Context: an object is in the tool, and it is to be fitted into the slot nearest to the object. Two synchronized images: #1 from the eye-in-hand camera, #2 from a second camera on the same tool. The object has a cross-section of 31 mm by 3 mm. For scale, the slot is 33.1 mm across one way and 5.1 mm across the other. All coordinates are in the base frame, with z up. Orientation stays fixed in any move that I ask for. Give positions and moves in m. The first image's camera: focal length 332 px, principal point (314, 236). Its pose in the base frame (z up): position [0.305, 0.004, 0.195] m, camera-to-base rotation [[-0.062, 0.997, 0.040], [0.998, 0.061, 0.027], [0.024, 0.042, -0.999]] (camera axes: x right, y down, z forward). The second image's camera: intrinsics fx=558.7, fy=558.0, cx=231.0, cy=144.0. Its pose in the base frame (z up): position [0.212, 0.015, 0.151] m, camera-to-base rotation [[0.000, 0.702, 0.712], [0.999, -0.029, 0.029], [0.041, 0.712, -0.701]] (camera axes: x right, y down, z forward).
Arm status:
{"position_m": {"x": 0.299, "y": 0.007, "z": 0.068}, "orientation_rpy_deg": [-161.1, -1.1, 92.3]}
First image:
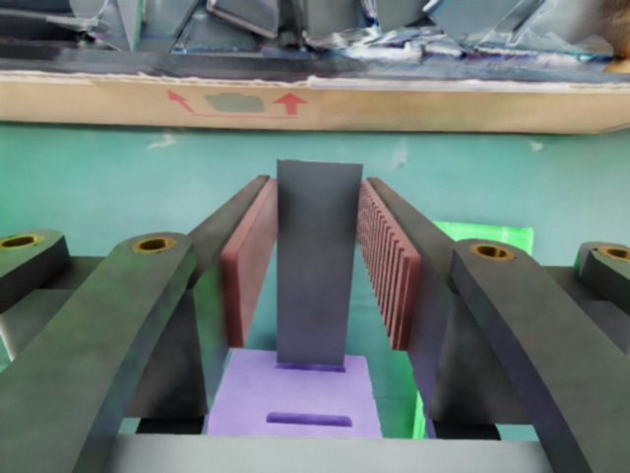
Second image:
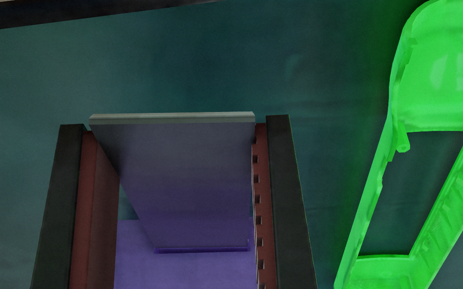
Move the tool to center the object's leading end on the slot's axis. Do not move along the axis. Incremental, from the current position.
{"x": 0.000, "y": 0.000, "z": 0.000}

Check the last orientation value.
[-161.1, -1.1, 92.3]
